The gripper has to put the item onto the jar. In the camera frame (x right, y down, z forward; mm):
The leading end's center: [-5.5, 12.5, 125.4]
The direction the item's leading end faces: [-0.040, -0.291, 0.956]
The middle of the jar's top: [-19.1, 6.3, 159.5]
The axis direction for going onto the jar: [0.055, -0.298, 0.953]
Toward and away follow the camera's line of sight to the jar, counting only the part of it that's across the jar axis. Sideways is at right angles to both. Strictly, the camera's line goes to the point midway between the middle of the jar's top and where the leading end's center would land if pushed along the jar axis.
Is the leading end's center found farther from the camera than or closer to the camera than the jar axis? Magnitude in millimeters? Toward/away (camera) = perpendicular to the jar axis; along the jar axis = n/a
9.4 mm closer
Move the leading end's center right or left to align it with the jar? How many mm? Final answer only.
13.0 mm left
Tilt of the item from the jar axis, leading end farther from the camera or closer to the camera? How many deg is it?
2.3 degrees farther
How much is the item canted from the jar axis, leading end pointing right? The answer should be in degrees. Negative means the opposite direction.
-4.9
